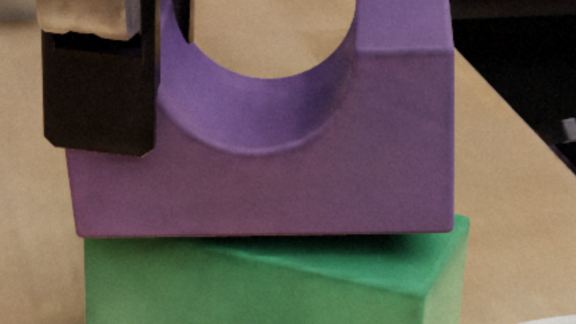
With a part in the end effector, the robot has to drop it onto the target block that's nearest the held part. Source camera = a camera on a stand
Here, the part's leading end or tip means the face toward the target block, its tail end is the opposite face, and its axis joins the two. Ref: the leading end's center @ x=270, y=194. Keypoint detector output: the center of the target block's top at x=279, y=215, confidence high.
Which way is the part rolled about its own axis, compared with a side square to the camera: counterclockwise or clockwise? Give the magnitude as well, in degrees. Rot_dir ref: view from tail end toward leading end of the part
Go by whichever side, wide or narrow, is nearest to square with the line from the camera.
6° clockwise
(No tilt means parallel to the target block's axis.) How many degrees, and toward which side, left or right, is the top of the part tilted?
5 degrees, left
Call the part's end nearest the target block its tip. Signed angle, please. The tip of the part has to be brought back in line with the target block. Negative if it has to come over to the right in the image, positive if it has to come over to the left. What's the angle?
5°
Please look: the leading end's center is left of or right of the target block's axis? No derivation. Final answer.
Left
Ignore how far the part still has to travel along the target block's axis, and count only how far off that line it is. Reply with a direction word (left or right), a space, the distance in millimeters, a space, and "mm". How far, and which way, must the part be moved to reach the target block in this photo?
right 2.1 mm
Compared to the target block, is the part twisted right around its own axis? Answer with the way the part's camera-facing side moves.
Yes
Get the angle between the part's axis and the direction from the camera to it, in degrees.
63
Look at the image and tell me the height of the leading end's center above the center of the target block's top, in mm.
4.9
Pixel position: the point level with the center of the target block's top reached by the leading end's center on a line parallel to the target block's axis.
x=269, y=215
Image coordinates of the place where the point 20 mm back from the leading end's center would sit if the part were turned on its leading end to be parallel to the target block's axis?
x=273, y=106
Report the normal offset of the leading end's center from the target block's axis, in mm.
2.1
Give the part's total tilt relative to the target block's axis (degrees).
5
